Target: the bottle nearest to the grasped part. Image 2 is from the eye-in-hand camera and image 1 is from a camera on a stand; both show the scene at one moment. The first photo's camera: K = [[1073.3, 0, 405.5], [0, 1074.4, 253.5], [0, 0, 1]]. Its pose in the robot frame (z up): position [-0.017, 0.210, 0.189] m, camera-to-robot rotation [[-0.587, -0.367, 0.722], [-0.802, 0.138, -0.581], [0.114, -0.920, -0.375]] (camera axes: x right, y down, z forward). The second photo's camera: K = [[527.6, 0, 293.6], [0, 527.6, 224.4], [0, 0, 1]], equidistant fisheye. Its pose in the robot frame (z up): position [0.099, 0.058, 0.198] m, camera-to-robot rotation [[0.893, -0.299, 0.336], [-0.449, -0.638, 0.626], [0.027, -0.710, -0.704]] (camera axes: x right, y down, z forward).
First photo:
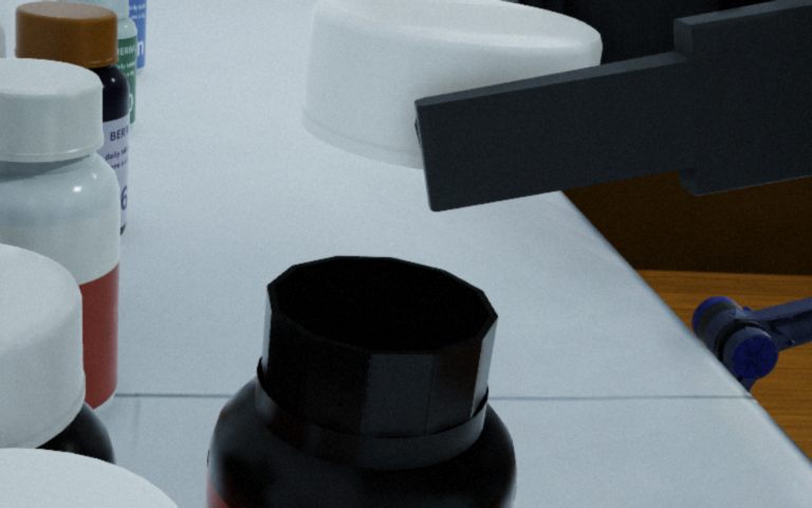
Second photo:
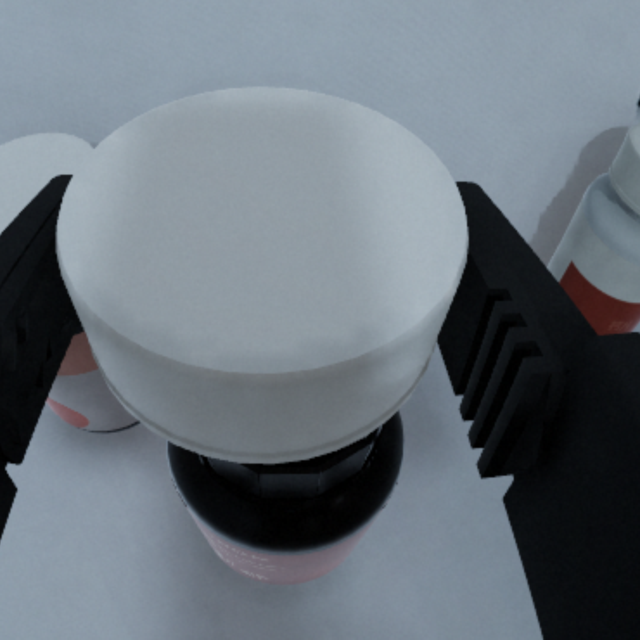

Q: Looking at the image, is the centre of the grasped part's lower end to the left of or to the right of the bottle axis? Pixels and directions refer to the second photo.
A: left
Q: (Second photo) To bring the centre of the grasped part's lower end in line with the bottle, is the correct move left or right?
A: right
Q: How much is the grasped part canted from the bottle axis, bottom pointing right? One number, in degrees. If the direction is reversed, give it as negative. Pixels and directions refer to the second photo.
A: -0.8
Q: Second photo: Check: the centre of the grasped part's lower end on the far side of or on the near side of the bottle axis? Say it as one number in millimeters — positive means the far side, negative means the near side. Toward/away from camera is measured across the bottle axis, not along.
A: -6.3
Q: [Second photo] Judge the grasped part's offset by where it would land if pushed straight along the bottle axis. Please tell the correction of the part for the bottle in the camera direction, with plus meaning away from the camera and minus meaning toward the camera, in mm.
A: +6.3 mm
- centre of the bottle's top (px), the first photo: (382, 300)
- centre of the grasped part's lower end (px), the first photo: (444, 130)
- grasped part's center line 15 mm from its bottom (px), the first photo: (455, 41)
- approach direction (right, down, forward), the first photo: [-0.11, 0.92, 0.38]
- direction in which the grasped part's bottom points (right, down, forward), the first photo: [-0.11, 0.93, 0.36]
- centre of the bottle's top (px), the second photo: (287, 374)
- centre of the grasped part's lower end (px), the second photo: (262, 295)
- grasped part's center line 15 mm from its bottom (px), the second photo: (262, 215)
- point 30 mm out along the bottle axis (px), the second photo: (291, 276)
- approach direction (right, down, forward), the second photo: [-0.03, 0.71, 0.70]
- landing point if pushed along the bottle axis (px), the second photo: (266, 403)
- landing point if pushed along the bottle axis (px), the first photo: (420, 311)
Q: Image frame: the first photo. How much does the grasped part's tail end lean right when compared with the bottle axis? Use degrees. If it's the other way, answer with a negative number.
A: -0.4
